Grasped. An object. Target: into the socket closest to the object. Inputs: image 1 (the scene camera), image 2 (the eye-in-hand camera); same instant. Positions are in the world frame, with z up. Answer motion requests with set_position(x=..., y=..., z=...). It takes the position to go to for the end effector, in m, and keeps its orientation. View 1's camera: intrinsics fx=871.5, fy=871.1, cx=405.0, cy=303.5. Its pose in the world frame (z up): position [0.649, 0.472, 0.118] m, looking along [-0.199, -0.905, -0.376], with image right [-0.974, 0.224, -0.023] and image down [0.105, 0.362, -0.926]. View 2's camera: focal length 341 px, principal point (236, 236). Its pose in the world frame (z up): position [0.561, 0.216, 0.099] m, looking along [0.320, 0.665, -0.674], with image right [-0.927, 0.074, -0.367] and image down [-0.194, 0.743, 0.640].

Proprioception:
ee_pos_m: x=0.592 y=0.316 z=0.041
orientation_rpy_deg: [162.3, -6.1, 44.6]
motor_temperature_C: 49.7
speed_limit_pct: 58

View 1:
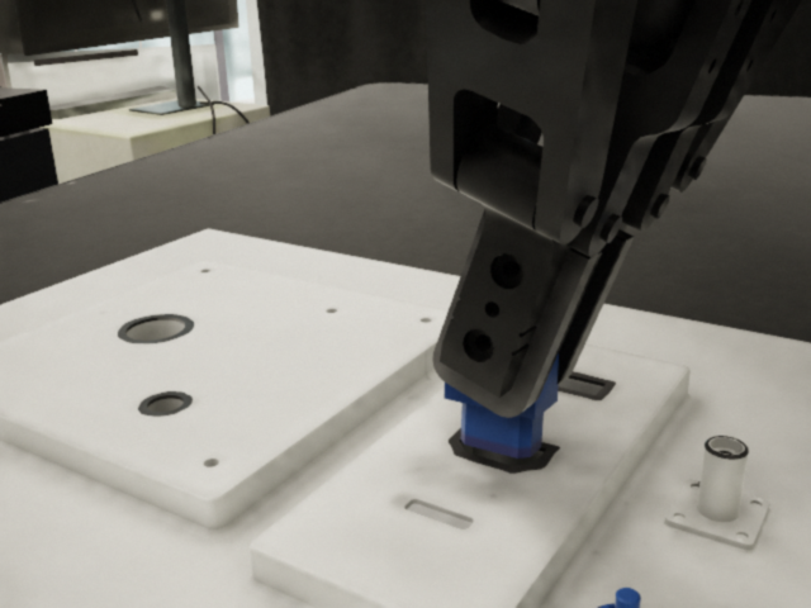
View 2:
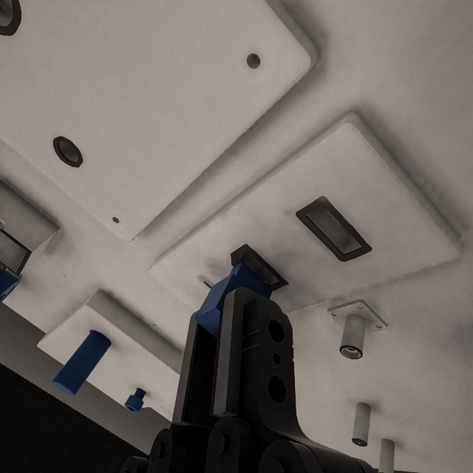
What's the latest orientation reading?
[162.3, -6.1, 44.6]
